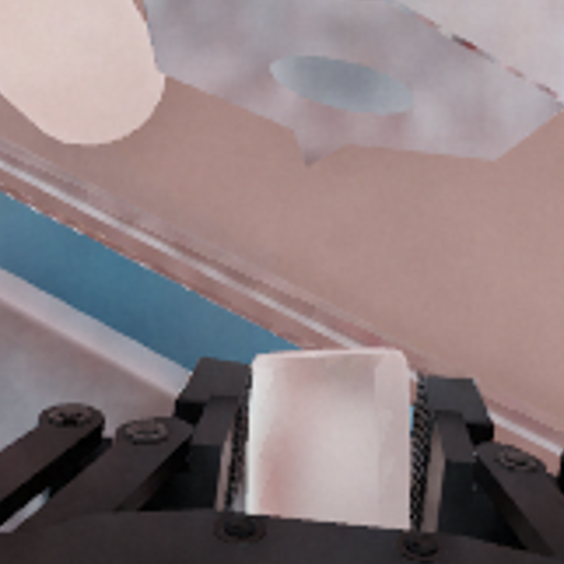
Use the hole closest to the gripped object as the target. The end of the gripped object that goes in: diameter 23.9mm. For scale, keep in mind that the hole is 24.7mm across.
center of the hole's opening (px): (342, 86)
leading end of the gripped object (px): (328, 352)
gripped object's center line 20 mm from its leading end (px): (329, 500)
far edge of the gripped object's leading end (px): (326, 349)
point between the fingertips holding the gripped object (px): (331, 413)
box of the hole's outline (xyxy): [270, 55, 415, 113]
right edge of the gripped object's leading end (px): (406, 349)
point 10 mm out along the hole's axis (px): (328, 143)
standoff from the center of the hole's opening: 40.3 mm
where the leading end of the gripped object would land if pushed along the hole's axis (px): (384, 107)
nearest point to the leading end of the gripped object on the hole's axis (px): (278, 339)
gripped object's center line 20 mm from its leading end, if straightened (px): (295, 499)
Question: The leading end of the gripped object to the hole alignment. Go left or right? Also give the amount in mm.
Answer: left, 7.8 mm
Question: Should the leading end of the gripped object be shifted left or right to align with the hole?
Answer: left
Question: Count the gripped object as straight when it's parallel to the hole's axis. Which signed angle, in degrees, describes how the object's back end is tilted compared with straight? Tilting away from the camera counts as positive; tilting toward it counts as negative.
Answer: +5°
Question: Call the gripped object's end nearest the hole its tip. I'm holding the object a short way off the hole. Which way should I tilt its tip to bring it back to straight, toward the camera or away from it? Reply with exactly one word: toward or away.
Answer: away
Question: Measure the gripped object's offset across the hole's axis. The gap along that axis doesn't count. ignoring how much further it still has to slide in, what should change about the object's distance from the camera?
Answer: make it closer
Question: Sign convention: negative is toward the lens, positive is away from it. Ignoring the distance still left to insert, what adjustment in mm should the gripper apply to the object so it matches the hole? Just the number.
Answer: -5.8
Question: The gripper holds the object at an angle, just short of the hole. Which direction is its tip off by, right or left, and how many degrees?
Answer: Left, 14 degrees
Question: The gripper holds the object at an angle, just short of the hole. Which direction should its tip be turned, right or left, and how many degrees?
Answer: Right, 14 degrees
